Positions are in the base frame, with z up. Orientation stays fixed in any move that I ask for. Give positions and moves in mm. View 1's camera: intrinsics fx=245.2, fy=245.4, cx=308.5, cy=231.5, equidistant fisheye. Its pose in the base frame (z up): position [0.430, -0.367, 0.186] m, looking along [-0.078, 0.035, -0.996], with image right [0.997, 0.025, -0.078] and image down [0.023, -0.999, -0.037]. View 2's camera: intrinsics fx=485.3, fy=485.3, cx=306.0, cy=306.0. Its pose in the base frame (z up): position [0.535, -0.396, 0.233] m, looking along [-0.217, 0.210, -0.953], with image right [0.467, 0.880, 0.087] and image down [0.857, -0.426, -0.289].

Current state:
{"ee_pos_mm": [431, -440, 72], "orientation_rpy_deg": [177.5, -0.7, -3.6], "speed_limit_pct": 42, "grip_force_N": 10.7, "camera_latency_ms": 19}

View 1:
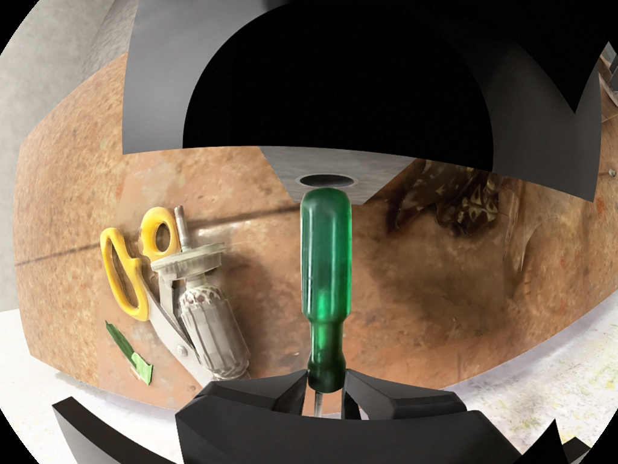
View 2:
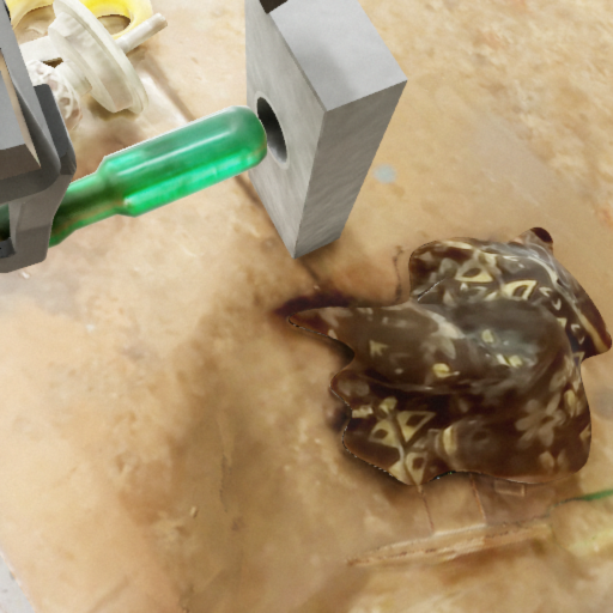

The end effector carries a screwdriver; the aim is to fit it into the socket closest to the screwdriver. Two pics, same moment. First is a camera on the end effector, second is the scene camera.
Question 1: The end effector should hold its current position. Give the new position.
[431, -440, 72]
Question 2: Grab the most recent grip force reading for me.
10.7 N
